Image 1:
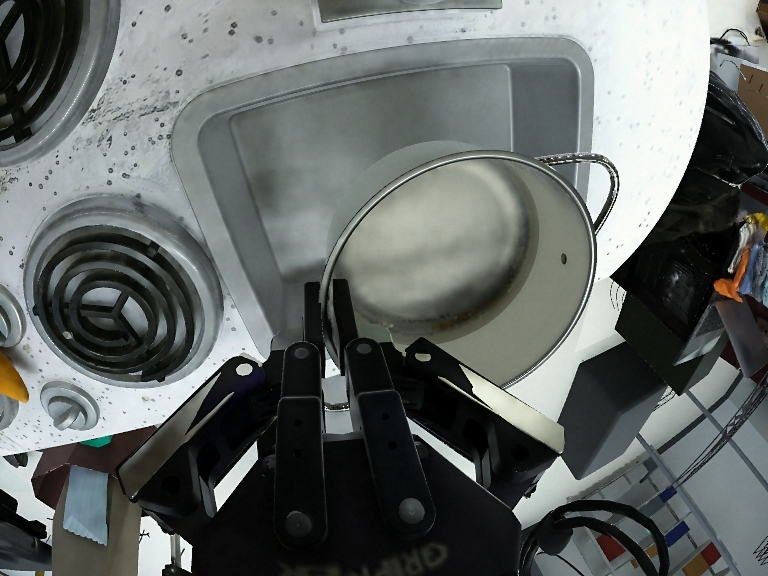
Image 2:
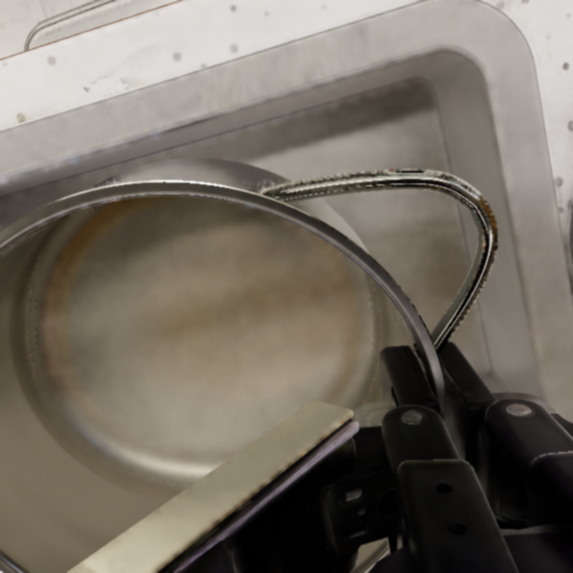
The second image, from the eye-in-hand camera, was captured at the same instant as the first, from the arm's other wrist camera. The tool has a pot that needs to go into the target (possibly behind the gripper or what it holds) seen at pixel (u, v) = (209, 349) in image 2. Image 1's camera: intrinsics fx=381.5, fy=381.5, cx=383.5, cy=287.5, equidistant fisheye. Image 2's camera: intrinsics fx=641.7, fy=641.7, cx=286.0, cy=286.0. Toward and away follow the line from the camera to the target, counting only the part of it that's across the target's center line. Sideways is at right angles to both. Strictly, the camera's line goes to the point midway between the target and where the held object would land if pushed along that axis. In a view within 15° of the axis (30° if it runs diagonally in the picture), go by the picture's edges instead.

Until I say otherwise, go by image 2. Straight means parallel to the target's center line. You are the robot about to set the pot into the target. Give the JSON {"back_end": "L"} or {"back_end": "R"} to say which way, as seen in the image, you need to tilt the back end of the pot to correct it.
{"back_end": "L"}
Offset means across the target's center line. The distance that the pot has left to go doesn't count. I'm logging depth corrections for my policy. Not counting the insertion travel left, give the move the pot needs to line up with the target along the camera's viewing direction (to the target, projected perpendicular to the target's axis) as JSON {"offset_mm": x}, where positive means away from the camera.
{"offset_mm": 15.8}
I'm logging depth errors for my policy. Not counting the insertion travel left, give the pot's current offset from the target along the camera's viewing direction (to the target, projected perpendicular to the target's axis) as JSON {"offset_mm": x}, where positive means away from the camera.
{"offset_mm": -15.8}
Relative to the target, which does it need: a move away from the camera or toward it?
away
